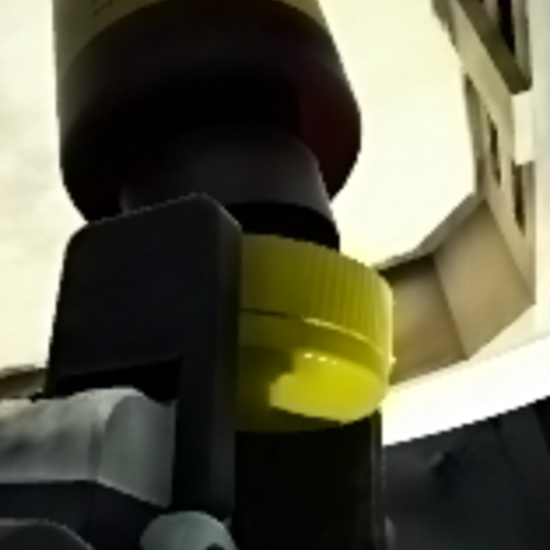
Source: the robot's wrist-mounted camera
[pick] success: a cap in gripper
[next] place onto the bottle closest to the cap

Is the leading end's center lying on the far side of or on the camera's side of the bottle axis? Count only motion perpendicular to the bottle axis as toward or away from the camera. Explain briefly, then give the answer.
Leading end at (247, 298), bottle at (237, 266)
Gap along the axis ≈ 9.0 mm
Pushed straight on, it lands at (236, 246)
Its miss has a component of 19.0 px towards the camera
Scale that way ≈ 3.59 px/mm
Offset = 19.0 / 3.59 = 5.3 mm
Answer: Camera's side

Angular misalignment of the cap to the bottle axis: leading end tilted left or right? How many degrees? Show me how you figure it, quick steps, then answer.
Leading end at (247, 298)
10 mm back along its center line: (240, 365)
If it were straight, that would be at (261, 361)
The difference has a component of 20.8 px left
At about 7.56 px/mm, that's 20.8 / 7.56 = 2.8 mm
Its back end leans asin(2.8 / 10) = 16° that way, so its leading end points right
Answer: 16° right

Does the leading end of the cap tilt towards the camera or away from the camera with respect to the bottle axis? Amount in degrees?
5° towards
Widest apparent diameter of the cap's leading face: 288 px
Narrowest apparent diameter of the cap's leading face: 116 px
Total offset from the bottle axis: 5.3 mm
